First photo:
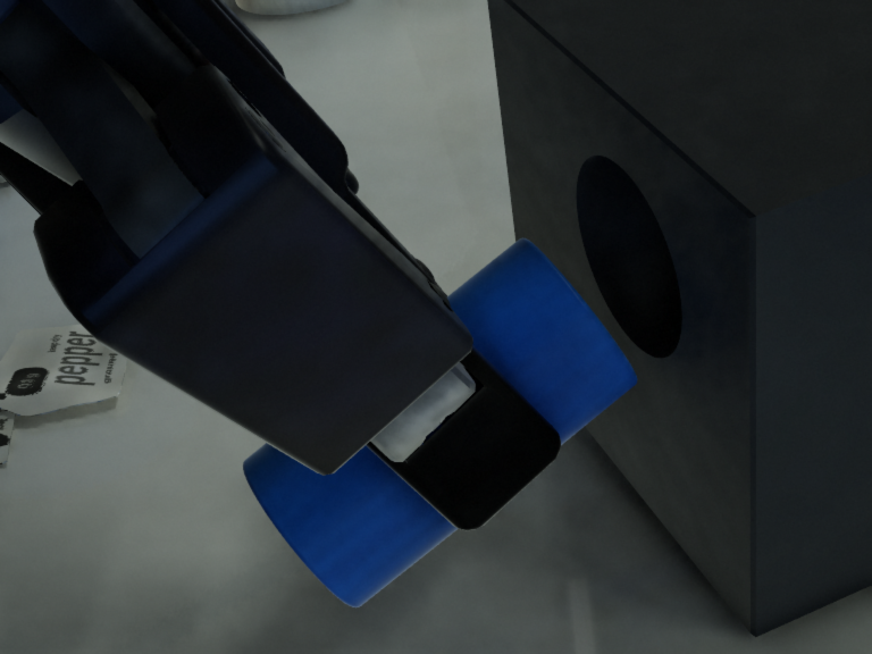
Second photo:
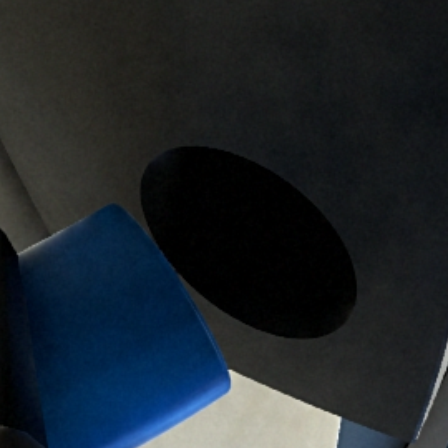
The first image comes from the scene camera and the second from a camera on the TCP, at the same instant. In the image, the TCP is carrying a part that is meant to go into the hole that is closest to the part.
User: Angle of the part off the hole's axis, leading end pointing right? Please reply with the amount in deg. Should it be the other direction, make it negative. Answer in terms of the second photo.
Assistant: 17
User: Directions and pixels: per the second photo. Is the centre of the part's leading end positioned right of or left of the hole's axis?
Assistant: Left
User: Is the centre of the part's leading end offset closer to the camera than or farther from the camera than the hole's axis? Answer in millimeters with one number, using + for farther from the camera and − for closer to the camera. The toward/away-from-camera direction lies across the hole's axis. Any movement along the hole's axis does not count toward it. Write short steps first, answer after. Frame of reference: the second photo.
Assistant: The second photo: leading end at (171, 296), hole at (238, 253)
The first photo: leading end at (581, 308), hole at (626, 257)
Let g be the gap along the axis, d the offset away from the second photo's camera, and s the offset to the right in the second photo
s ≈ -3.5 mm
In the second photo it looks 10.6 mm out along the axis: 0.84 g + 0.54 d + 0.02 s = 10.6
In the first photo it looks 5.2 mm across the axis (down is positive): 0.98 d - 0.22 s = 5.2
Solving: g = 9.8 mm, d = 4.5 mm
=> 4.5
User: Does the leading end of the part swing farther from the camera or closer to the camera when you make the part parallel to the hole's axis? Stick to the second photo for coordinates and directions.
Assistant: Farther
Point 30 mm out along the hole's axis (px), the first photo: (463, 318)
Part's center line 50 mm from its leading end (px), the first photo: (347, 495)
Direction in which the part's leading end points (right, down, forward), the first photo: [0.78, -0.63, 0.00]
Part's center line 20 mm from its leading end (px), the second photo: (46, 367)
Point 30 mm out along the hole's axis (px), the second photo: (93, 418)
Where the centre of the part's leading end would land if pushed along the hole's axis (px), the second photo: (210, 251)
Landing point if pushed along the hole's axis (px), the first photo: (632, 288)
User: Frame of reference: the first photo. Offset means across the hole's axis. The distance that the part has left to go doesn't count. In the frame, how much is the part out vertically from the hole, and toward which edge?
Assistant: 5.2 mm, toward the bottom edge
